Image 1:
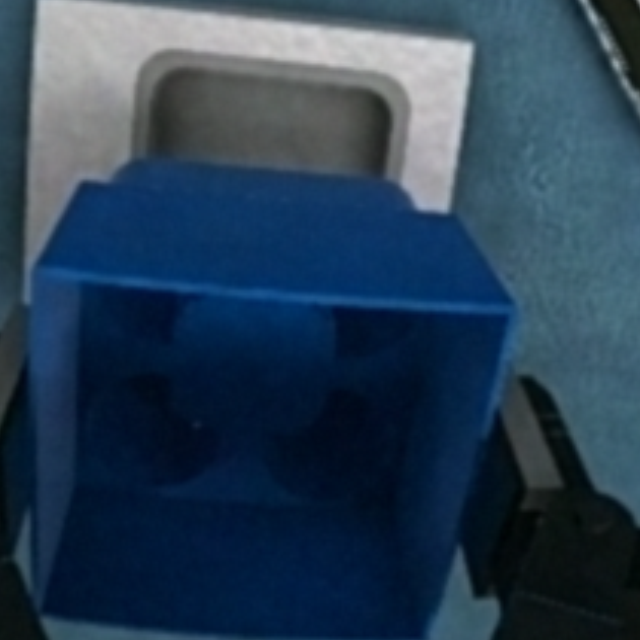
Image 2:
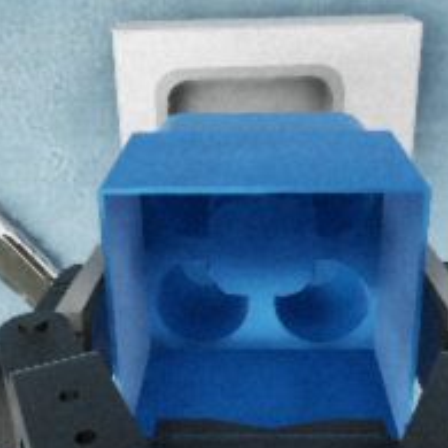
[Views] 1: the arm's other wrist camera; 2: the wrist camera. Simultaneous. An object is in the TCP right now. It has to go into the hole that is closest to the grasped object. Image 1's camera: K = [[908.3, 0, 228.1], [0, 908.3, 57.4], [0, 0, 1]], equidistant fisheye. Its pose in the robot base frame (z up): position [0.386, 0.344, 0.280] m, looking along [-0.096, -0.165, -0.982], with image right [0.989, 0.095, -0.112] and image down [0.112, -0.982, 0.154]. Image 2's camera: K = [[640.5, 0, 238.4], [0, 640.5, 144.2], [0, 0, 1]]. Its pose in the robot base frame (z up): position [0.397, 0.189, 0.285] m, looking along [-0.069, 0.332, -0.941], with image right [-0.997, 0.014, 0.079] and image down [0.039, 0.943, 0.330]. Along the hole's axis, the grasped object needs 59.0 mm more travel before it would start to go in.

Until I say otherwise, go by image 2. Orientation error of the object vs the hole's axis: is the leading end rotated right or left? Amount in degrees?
Right, 5 degrees

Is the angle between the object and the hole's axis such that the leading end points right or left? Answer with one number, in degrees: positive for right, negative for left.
5

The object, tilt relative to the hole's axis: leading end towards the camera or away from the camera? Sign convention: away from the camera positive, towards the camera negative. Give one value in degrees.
2

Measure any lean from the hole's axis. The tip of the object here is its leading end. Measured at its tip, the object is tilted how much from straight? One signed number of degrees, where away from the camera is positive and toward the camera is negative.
+2°

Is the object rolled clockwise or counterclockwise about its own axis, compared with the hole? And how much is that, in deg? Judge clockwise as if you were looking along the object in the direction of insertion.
0 degrees

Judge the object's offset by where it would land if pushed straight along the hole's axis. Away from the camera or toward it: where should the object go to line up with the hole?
Away from it

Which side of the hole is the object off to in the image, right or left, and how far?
Left, 1.6 mm
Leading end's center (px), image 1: (250, 311)
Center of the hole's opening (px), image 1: (261, 193)
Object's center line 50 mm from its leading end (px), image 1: (253, 461)
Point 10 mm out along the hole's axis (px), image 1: (258, 206)
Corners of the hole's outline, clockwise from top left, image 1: (153, 62), (397, 90), (364, 315), (136, 286)
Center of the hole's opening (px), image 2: (251, 156)
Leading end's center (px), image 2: (260, 211)
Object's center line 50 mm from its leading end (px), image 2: (263, 310)
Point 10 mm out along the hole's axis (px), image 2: (253, 166)
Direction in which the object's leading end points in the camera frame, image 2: [0.02, -0.32, 0.95]
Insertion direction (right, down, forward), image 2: [-0.08, -0.33, 0.94]
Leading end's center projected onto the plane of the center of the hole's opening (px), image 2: (243, 143)
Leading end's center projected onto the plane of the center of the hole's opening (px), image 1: (271, 214)

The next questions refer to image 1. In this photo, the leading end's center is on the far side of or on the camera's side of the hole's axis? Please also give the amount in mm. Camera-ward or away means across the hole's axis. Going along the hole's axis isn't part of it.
Far side, 4.9 mm

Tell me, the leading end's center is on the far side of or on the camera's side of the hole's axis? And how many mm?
Far side, 4.9 mm
